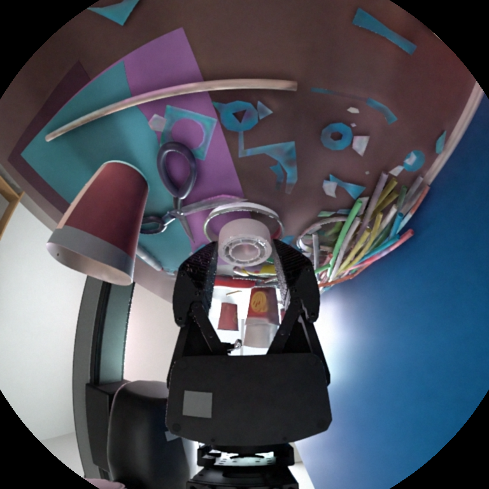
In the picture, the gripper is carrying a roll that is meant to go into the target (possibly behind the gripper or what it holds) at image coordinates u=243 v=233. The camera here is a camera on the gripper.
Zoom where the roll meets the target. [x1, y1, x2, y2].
[190, 180, 340, 330]
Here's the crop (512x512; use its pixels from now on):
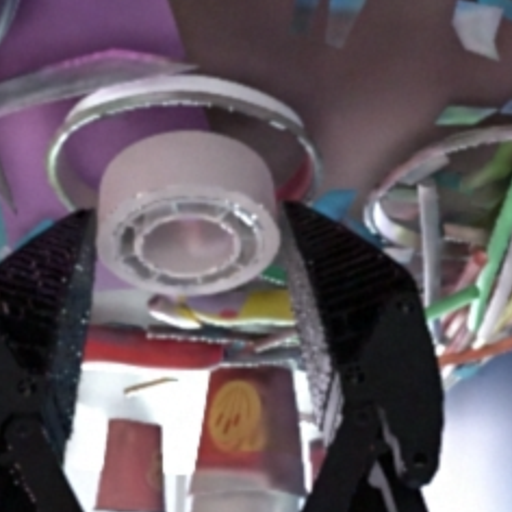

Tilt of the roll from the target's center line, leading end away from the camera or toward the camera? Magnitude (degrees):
10.8° away

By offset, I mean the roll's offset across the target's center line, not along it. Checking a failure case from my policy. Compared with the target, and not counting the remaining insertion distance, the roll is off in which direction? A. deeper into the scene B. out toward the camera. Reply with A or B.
B

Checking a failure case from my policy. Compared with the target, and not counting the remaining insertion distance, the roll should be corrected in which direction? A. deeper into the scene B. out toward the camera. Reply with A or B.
A

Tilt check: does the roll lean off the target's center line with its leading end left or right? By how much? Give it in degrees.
2.9° left
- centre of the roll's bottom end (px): [186, 192]
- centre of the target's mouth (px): [183, 183]
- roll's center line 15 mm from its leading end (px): [187, 232]
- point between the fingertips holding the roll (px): [187, 204]
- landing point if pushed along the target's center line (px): [187, 177]
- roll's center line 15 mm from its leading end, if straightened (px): [185, 237]
